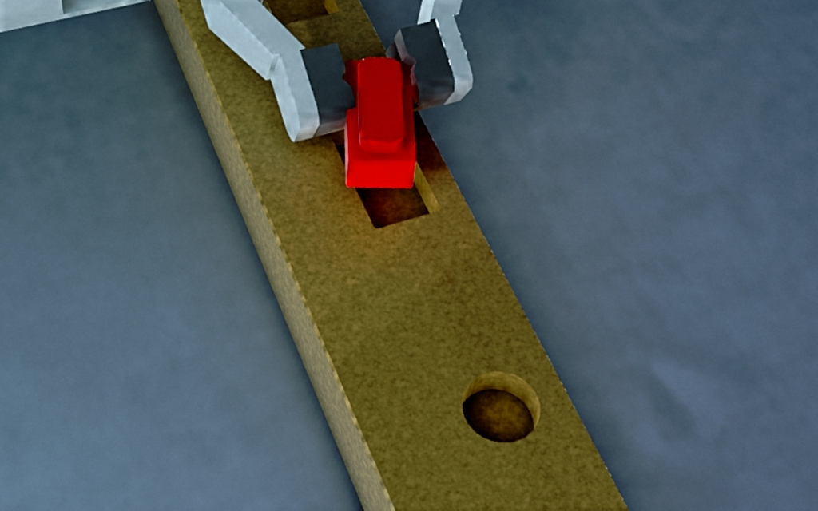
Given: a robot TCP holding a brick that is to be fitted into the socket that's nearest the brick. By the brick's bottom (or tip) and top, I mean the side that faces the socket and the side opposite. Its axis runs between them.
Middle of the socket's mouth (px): [383, 168]
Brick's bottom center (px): [377, 136]
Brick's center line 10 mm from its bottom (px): [380, 109]
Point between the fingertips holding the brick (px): [384, 119]
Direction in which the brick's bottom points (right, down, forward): [-0.08, 0.56, 0.82]
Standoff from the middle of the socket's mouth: 8.2 mm
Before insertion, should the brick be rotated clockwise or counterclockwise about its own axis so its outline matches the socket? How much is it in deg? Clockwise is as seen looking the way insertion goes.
Counterclockwise, 20°
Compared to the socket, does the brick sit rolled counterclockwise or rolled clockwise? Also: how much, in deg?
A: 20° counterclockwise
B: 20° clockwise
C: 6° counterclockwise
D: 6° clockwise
B
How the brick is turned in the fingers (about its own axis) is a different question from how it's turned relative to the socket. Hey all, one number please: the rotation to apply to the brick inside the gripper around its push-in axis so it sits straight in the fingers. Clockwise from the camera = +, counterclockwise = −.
-19°
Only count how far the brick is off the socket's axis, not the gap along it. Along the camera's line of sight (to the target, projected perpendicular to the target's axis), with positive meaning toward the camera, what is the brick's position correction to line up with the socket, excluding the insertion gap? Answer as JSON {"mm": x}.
{"mm": 3.2}
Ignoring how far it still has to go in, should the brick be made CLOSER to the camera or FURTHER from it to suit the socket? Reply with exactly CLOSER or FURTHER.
CLOSER
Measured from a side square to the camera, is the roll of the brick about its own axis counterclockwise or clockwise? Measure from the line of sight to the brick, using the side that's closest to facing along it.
Counterclockwise
